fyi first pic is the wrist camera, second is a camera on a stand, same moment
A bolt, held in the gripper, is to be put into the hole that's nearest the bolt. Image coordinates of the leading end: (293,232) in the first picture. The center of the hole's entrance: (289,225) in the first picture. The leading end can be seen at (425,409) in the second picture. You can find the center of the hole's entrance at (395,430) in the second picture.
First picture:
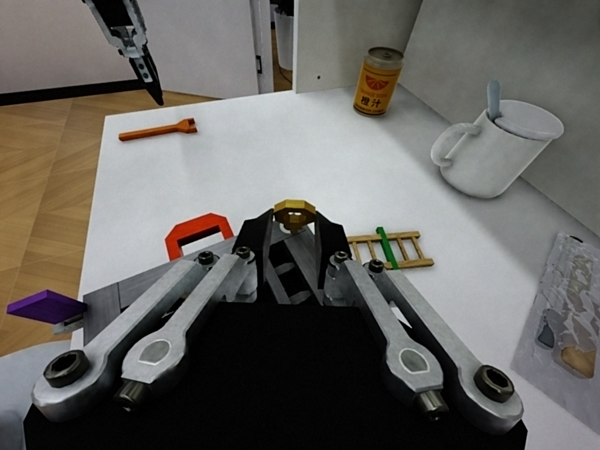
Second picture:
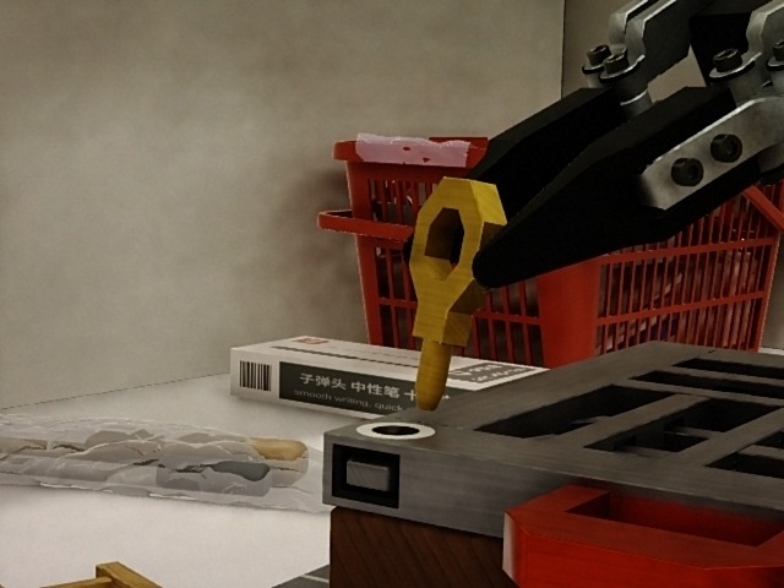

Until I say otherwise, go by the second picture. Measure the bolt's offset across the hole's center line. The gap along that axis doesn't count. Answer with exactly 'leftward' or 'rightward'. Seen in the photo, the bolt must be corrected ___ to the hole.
leftward
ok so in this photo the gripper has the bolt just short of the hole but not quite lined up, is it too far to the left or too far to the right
too far to the right
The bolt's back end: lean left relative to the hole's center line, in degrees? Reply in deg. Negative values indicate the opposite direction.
-9
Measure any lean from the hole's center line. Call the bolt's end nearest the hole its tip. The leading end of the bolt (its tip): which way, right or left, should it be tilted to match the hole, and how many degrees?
Right, 9°
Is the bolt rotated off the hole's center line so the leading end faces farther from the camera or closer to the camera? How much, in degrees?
5 degrees closer
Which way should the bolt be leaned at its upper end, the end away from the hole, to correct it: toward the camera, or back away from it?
Toward the camera
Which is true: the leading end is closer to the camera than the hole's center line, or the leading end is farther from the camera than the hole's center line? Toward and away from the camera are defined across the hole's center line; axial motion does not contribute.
Farther
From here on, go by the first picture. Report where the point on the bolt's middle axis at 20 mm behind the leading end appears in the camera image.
(294,221)
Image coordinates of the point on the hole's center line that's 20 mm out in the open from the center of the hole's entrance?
(289,210)
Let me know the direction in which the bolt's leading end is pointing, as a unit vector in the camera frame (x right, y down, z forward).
[-0.04, 0.41, 0.91]
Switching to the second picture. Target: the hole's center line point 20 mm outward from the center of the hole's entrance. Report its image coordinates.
(398,327)
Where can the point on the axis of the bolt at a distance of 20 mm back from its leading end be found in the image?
(445,309)
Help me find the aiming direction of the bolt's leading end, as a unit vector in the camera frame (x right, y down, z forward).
[-0.19, 0.98, 0.04]
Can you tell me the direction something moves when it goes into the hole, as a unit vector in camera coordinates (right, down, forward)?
[-0.02, 0.99, 0.12]
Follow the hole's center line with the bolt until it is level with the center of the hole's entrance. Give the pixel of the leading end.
(425,423)
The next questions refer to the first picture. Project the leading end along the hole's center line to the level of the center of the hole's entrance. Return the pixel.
(293,234)
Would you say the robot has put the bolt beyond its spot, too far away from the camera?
No
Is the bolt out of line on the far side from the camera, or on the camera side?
On the camera side, 8.7 mm.
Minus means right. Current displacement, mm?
-3.8 mm
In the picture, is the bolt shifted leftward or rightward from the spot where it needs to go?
It's shifted rightward.
